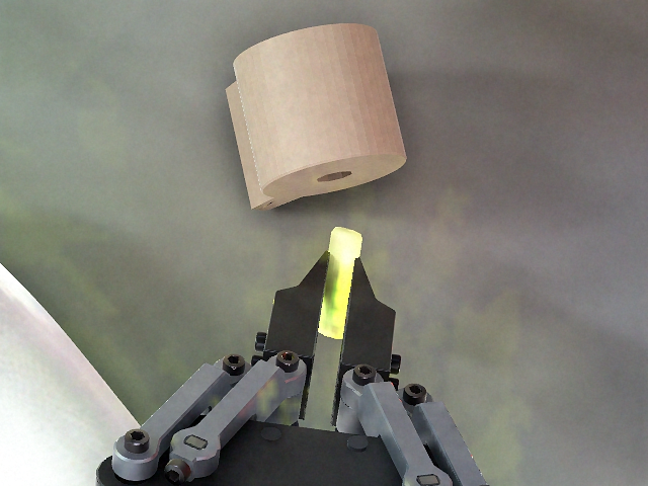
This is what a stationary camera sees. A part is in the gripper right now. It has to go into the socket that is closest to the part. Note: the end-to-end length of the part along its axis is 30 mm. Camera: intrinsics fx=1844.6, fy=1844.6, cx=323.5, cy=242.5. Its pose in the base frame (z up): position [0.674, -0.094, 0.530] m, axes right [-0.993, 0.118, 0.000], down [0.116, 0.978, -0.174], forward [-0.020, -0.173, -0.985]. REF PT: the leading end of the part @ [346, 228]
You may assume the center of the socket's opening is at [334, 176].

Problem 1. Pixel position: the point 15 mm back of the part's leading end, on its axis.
[338, 282]
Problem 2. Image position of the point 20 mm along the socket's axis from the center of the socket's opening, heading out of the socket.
[350, 245]
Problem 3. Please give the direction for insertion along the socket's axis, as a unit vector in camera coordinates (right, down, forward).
[-0.22, -0.96, 0.17]
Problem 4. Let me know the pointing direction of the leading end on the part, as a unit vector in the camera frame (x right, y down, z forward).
[0.15, -0.99, -0.07]
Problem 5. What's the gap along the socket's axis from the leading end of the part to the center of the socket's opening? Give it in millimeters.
16.2 mm
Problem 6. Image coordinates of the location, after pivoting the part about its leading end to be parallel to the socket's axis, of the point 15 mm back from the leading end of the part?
[358, 281]
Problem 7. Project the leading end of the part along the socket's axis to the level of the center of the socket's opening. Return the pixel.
[334, 171]
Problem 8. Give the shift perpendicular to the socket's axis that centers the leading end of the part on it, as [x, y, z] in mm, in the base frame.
[-0.1, 0.0, -6.3]
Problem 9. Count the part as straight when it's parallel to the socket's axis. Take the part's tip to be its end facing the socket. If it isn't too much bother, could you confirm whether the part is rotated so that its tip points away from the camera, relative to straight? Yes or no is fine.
No
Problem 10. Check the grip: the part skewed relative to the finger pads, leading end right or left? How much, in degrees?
0 deg
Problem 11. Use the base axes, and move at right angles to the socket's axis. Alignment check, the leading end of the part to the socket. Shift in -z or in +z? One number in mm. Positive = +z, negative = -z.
-6.3
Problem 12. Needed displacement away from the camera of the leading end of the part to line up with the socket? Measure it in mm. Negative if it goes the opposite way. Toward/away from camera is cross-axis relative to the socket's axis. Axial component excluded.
6.3
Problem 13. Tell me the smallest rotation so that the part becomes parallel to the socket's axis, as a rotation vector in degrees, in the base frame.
[14, 1, 21]
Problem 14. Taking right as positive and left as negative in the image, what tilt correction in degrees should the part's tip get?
-21°
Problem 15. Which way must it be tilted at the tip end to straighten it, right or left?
left
